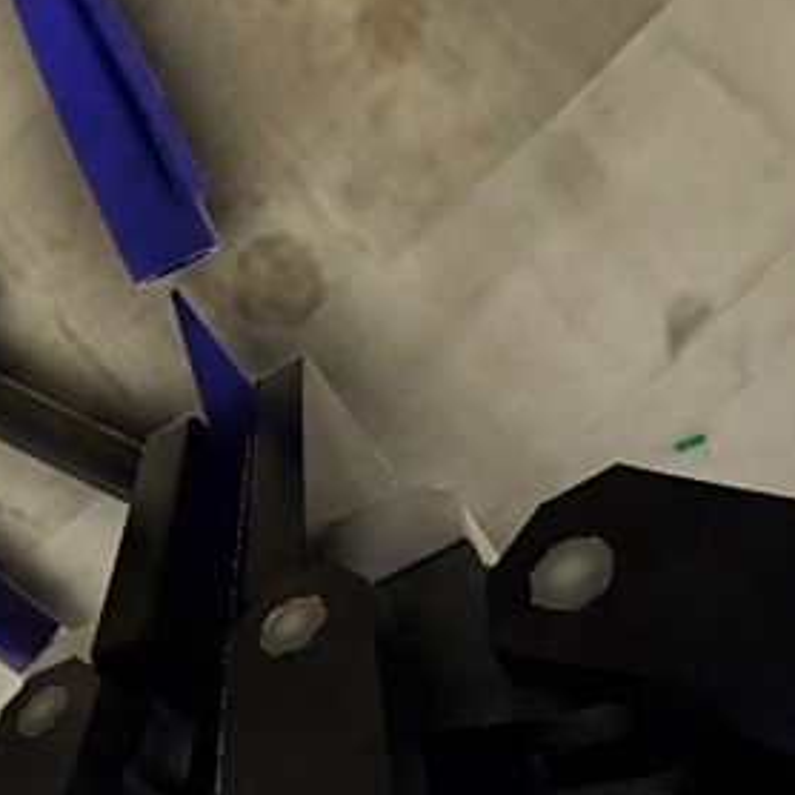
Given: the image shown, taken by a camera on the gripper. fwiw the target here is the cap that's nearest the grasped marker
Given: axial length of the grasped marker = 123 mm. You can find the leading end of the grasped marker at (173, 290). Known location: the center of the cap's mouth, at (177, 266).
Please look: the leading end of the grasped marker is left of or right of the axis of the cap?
Left
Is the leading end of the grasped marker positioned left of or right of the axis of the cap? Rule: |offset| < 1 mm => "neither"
Left
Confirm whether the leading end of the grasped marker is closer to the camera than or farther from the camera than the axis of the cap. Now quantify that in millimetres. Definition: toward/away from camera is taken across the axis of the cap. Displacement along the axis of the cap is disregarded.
Hard to tell from this view: probably between 4.0 mm closer and 18.0 mm farther. I'd look again from closer, or from another side.
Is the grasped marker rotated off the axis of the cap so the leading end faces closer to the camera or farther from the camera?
Farther
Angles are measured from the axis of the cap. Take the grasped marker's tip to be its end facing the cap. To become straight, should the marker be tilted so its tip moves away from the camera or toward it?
It should be tilted so its tip moves toward the camera.
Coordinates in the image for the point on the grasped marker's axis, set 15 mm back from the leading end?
(228, 398)
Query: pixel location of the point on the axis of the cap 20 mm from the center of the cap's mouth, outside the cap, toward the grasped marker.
(251, 414)
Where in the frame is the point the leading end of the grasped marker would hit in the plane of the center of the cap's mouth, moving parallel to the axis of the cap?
(165, 274)
